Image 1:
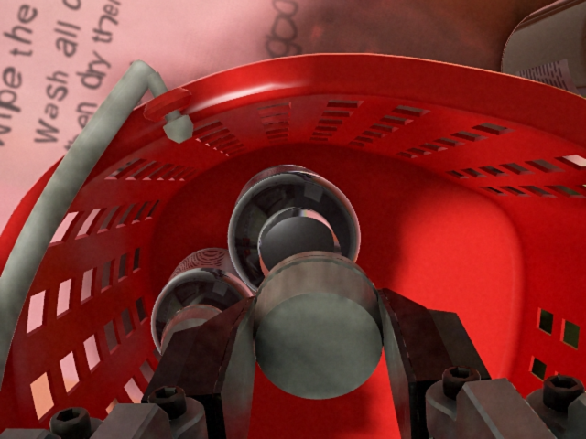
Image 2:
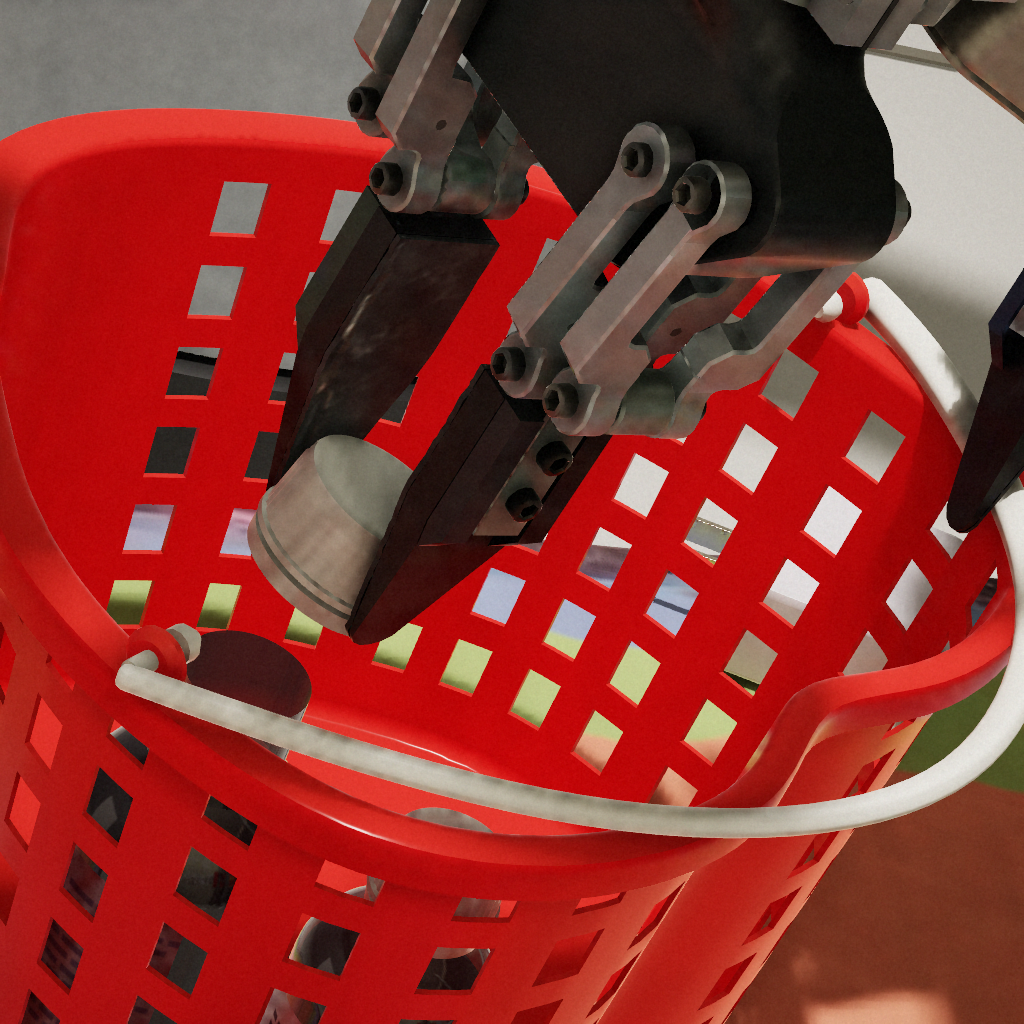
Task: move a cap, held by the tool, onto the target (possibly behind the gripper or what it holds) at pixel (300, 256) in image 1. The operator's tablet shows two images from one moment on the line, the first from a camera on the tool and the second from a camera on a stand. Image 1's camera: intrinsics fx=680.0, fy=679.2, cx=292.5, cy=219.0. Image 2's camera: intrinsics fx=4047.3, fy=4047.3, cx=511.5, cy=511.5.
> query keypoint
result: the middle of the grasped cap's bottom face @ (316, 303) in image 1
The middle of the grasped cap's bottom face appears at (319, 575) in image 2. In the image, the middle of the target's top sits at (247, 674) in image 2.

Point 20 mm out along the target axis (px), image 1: (305, 271)
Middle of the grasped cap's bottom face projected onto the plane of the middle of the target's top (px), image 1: (310, 286)

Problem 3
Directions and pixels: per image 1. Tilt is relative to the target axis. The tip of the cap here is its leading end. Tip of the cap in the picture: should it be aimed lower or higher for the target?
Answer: lower
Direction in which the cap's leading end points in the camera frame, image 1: [0.01, -0.40, 0.92]
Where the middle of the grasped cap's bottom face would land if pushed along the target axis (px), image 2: (285, 661)
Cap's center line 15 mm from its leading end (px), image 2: (371, 511)
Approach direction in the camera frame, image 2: [-0.32, 0.76, 0.56]

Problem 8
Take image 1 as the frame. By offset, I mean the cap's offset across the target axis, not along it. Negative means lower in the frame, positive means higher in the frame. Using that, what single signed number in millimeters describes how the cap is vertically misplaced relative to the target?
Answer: -8.2 mm

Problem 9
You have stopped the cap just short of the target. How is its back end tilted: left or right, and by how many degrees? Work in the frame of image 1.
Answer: Left, 4°

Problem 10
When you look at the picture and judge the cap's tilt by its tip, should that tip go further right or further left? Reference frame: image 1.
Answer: The tip should go further left.
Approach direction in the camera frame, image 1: [-0.05, -0.12, 0.99]

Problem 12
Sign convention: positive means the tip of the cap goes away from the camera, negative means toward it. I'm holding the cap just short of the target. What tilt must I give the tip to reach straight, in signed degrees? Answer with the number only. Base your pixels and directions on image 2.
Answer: 7

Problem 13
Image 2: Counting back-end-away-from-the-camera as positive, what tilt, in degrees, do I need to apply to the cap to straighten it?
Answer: -7 degrees

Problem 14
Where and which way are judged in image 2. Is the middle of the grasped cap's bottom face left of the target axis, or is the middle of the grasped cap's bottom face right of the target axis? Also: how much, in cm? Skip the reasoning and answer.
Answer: Right, 0.50 cm

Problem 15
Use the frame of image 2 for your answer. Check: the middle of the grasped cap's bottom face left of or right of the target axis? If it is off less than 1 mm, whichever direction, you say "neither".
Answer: Right
